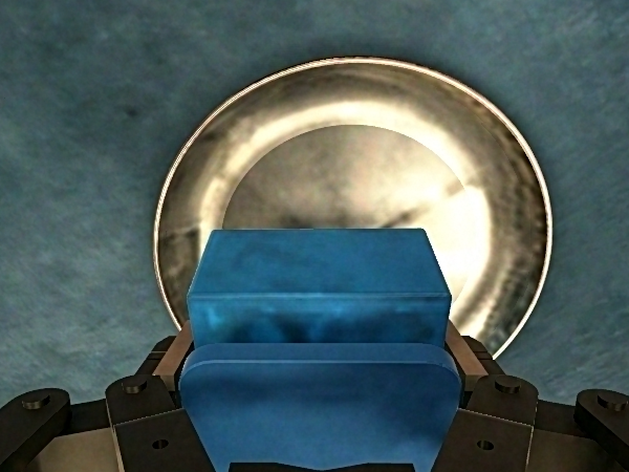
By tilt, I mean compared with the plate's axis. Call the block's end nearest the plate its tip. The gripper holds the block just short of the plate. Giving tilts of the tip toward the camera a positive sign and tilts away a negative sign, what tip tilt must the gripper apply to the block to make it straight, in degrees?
-4°
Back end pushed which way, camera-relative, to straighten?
Toward the camera.
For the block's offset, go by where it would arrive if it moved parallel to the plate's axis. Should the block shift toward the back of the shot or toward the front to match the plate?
Toward the front
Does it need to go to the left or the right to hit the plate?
right
